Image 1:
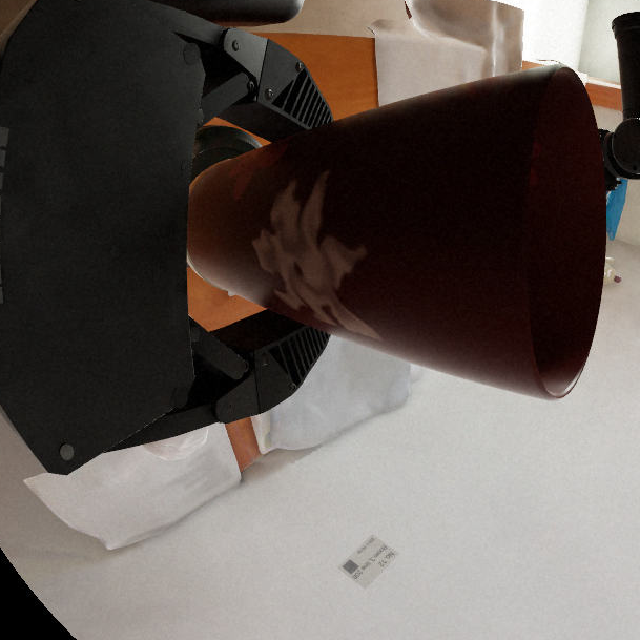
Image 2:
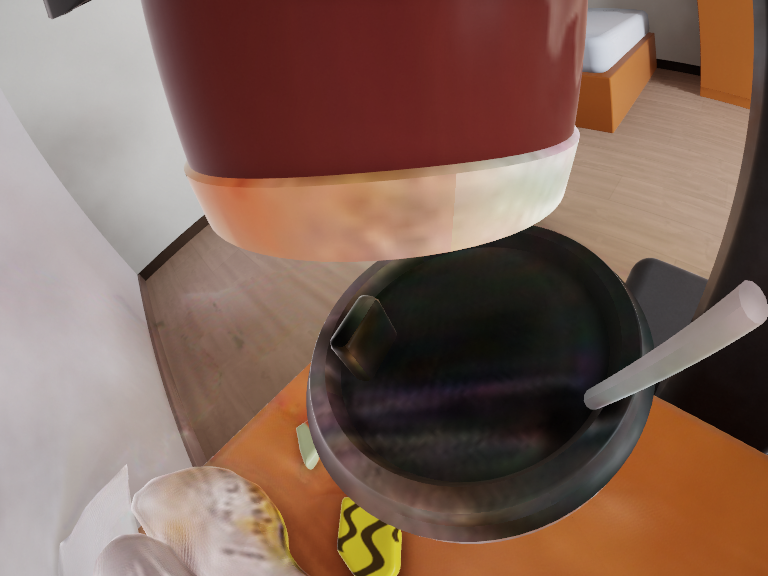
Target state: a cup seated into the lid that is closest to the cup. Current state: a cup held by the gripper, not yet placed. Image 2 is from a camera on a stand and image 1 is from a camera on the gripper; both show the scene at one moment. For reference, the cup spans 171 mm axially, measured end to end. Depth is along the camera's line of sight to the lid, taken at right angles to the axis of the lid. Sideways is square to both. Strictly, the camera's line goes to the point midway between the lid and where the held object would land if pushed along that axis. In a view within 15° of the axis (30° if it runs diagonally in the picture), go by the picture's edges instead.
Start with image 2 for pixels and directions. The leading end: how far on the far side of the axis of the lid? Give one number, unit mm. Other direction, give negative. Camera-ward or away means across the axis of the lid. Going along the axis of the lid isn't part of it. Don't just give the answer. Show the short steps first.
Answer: Image 2: leading end at (383, 168), lid at (465, 330)
Image 1: leading end at (232, 225), lid at (221, 204)
Let g be the gap along the axis, d the offset away from image 2's camera, and s the offset to the right in image 2
s ≈ -4.3 mm
In image 2 it looks 31.7 mm out along the axis: 0.61 g + 0.79 d + 0.03 s = 31.7
In image 1 it looks 10.6 mm out along the axis: 0.49 g - 0.86 d - 0.14 s = 10.6
Solving: g = 38.7 mm, d = 10.4 mm
So: 10.4
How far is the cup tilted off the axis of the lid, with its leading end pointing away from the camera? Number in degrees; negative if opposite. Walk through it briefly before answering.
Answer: If it were straight, the cup would be seen about 66° from end-on
It's seen about 71° from end-on
Its back end leans 71 - 66 = 5° away from the camera, so its leading end points toward the camera
So: -5
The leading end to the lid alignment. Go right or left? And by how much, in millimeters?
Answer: 4.3 mm right
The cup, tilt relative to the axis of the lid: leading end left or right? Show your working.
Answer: Leading end at (383, 168)
20 mm back along its center line: (373, 59)
If it were straight, that would be at (340, 68)
The difference has a component of 34.0 px right
At about 6.15 px/mm, that's 34.0 / 6.15 = 5.5 mm
Its back end leans asin(5.5 / 20) = 16° that way, so its leading end points left
So: left
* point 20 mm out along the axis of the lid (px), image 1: (235, 213)
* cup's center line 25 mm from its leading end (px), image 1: (255, 225)
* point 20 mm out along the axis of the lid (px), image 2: (445, 268)
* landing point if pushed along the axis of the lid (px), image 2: (437, 304)
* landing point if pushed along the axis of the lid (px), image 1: (205, 204)
